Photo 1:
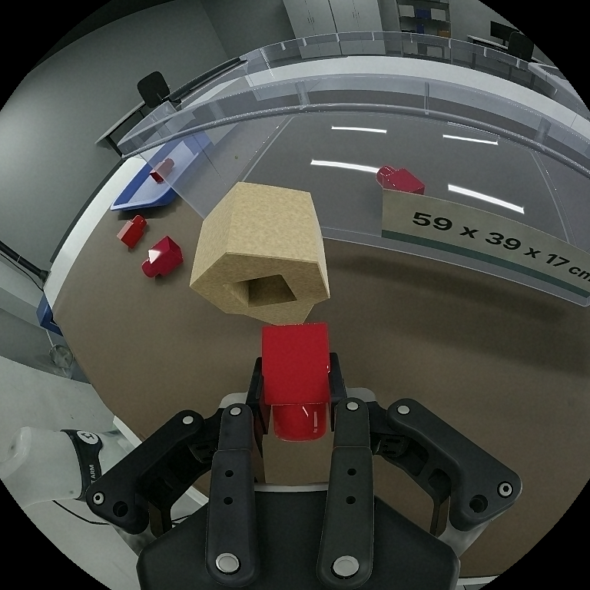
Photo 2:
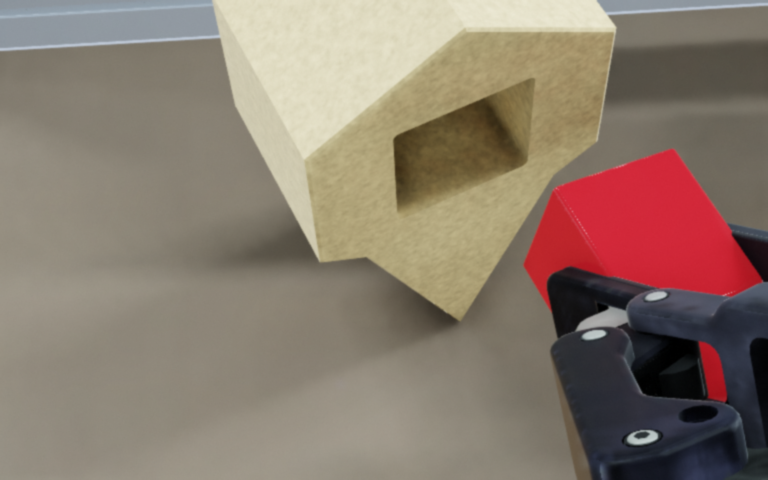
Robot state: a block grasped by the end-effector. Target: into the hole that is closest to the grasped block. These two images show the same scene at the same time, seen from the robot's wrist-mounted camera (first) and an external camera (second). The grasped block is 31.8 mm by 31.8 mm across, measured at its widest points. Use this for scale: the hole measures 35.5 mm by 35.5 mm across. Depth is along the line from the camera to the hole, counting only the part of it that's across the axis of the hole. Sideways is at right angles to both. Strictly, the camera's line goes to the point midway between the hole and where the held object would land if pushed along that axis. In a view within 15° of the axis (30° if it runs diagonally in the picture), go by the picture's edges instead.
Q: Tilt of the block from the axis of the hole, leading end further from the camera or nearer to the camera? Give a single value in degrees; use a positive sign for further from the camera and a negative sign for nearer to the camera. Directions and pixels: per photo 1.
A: -1
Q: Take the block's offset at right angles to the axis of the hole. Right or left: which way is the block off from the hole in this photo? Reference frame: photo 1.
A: It's off to the right.
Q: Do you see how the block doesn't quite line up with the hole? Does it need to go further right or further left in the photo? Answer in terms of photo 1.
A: It needs to go further left.
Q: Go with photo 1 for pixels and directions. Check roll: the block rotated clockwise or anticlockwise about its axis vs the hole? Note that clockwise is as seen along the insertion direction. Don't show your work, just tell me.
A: Clockwise
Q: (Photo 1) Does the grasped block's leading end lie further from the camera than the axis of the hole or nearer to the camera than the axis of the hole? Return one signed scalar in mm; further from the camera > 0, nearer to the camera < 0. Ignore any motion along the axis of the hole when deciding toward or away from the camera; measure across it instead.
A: -4.8
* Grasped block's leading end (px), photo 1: (296, 332)
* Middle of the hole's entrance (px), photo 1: (262, 293)
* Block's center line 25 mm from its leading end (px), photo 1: (298, 378)
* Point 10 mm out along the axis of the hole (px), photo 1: (261, 308)
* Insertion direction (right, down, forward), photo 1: [-0.04, -0.90, 0.43]
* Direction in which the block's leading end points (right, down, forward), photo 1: [-0.04, -0.91, 0.41]
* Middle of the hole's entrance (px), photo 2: (464, 151)
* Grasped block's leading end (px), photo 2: (596, 208)
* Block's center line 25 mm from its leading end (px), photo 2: (653, 296)
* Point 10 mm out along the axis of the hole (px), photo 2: (484, 183)
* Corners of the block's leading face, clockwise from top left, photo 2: (553, 186), (675, 146), (635, 226), (521, 266)
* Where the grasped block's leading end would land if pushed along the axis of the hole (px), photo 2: (538, 122)
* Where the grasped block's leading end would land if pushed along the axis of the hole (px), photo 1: (294, 289)
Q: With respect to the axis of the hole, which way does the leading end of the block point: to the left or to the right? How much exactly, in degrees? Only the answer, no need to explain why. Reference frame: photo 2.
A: 1° right
